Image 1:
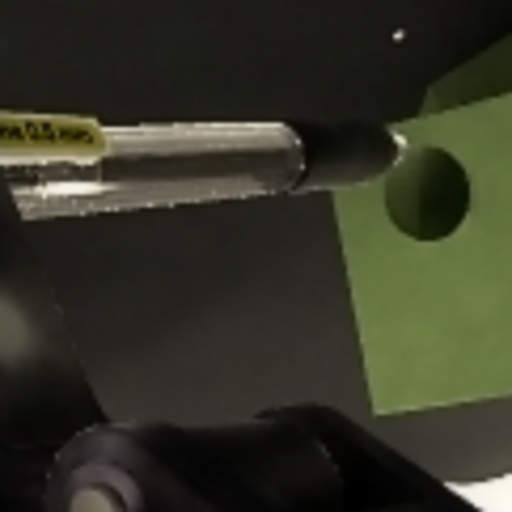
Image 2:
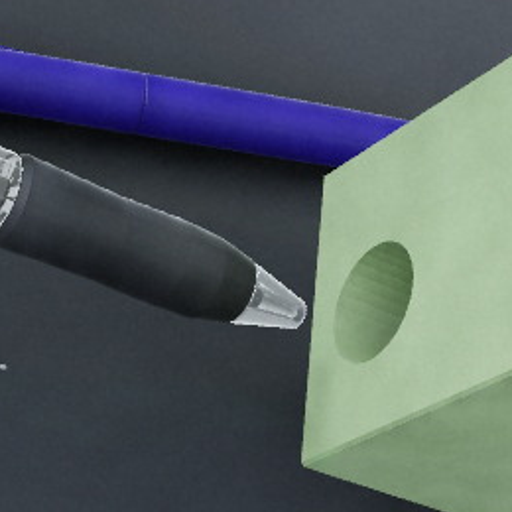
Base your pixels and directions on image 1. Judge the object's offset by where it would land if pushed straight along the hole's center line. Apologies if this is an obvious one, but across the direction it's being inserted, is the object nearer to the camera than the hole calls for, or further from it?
further

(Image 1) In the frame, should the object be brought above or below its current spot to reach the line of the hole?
Below

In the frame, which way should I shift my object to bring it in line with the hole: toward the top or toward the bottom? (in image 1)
bottom

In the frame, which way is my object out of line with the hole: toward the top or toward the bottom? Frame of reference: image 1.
top
